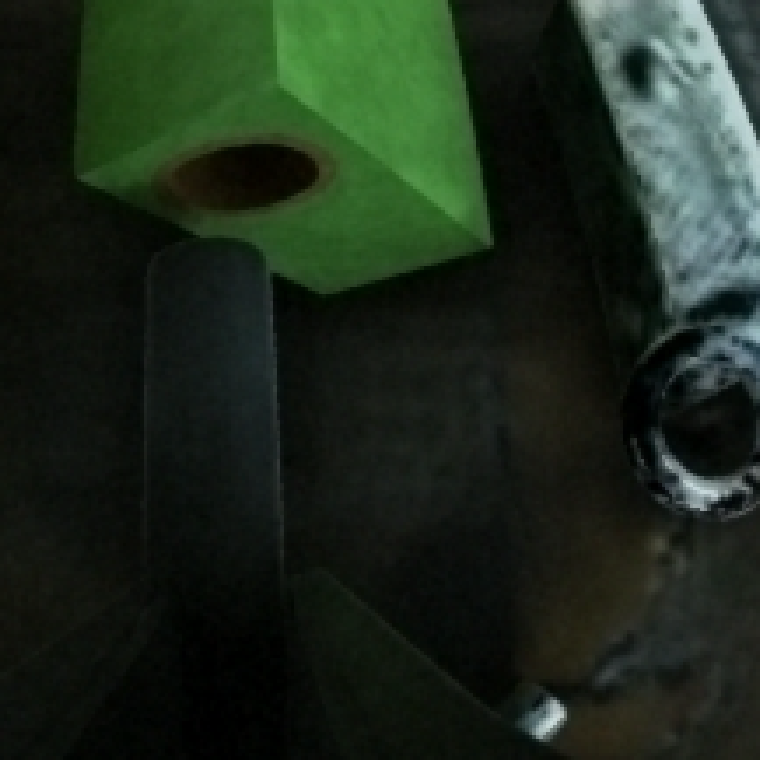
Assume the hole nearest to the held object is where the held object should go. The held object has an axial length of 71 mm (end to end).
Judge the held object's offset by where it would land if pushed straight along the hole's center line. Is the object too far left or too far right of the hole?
left
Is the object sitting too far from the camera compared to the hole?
Yes
